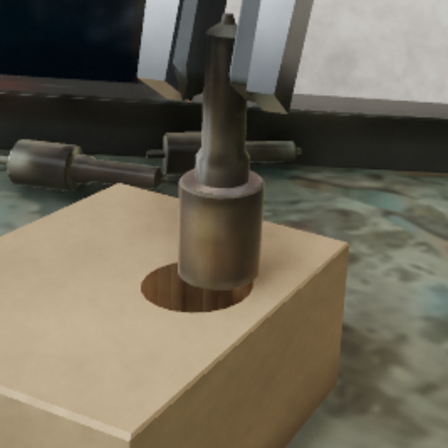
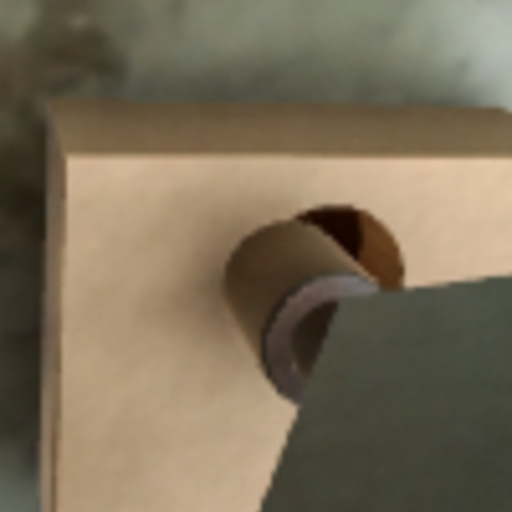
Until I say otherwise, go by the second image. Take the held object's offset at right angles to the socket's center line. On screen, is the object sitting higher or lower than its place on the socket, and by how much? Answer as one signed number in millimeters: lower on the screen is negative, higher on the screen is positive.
+1.1 mm
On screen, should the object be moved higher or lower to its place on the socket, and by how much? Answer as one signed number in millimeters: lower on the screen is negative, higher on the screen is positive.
-1.1 mm
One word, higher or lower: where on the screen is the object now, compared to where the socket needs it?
higher
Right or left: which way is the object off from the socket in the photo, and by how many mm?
Left, 5.3 mm
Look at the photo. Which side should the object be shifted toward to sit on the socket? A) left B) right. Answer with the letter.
B
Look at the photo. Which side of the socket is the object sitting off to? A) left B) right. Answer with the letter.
A
